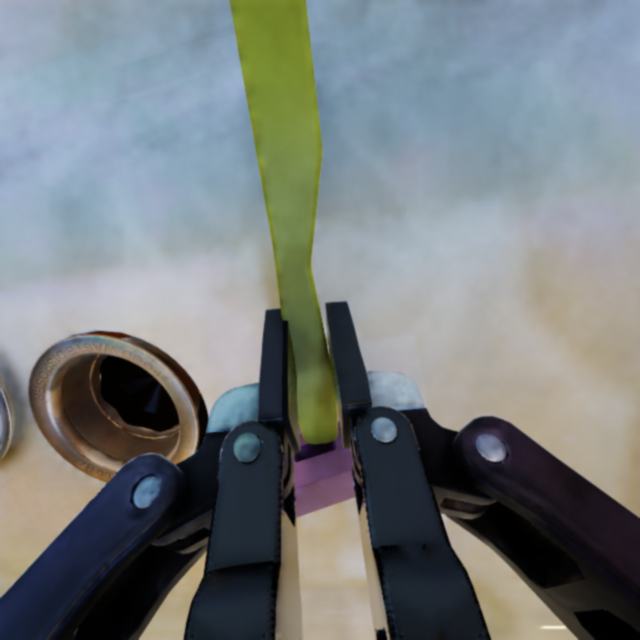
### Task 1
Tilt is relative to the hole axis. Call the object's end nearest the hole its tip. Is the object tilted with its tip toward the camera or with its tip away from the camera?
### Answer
It's tilted 3° with its tip toward the camera.
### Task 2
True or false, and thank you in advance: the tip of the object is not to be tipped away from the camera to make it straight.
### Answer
False
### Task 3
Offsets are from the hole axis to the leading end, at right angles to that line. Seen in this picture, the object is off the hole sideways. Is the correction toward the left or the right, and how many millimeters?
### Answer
Toward the left, 3.6 mm
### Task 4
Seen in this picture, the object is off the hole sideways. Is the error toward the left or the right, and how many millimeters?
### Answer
Toward the right, 3.6 mm
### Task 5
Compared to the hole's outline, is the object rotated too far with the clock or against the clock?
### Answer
with
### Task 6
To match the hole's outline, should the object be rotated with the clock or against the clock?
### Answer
against
